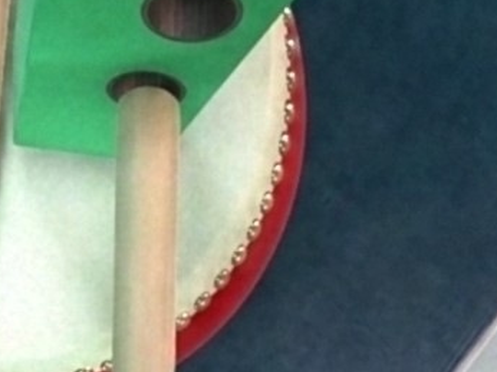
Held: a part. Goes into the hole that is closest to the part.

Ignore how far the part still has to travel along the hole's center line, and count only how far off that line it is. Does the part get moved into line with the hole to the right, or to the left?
left
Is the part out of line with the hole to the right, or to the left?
right
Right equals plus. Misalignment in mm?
0.7 mm
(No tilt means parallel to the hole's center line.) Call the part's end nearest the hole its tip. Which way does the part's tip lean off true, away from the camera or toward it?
Away
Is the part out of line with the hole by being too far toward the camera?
Yes
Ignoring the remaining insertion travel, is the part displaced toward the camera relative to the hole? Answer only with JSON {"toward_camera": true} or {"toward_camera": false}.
{"toward_camera": true}
